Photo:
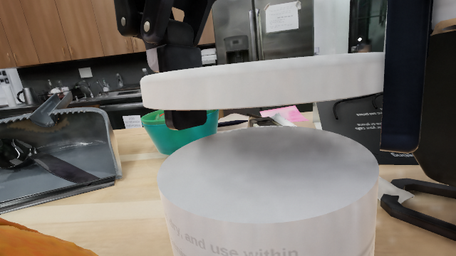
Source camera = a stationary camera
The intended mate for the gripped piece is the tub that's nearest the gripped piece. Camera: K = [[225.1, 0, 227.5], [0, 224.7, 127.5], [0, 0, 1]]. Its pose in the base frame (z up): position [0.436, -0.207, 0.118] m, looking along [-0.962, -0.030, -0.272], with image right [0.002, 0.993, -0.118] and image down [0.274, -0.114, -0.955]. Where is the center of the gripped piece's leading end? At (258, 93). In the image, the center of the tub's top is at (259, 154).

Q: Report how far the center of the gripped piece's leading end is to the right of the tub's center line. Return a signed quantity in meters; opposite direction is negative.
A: 0.002

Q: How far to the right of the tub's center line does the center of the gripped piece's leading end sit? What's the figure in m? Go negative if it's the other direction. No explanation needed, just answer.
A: 0.002

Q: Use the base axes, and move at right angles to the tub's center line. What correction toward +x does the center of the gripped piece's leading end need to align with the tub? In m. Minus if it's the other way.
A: 0.005

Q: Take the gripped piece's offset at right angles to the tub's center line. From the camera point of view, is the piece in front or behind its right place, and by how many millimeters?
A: Behind, 5 mm

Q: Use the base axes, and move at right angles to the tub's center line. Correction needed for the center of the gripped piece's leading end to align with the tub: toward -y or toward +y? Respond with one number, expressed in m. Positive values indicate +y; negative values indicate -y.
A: -0.002

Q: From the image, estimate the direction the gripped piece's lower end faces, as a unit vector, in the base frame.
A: [0.06, -0.03, -1.00]

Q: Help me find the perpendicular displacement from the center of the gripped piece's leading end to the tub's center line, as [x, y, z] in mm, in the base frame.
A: [5.0, -2.2, 0.0]

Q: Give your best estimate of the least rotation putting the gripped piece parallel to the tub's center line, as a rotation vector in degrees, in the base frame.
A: [2, 3, 0]

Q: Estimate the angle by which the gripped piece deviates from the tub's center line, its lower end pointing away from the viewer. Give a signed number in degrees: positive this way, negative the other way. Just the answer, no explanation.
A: -4

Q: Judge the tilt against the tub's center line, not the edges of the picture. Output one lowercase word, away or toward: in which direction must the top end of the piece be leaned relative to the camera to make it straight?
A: toward

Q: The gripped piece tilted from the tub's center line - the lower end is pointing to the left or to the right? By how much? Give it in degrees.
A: Left, 1°

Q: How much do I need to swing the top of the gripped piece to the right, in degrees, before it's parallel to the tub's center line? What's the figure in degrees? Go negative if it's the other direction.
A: -1

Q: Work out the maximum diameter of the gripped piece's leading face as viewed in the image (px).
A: 251 px

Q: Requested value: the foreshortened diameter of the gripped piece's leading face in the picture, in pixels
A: 22 px

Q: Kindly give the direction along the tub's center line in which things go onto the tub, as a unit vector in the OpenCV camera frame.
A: [0.12, 0.95, 0.27]

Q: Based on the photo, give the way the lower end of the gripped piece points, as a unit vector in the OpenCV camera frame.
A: [0.09, 0.97, 0.22]

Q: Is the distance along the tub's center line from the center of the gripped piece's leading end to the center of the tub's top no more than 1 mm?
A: No

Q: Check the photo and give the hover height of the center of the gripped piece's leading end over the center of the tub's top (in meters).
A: 0.022 m

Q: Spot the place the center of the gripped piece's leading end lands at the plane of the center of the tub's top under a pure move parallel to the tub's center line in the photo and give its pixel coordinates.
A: (263, 148)
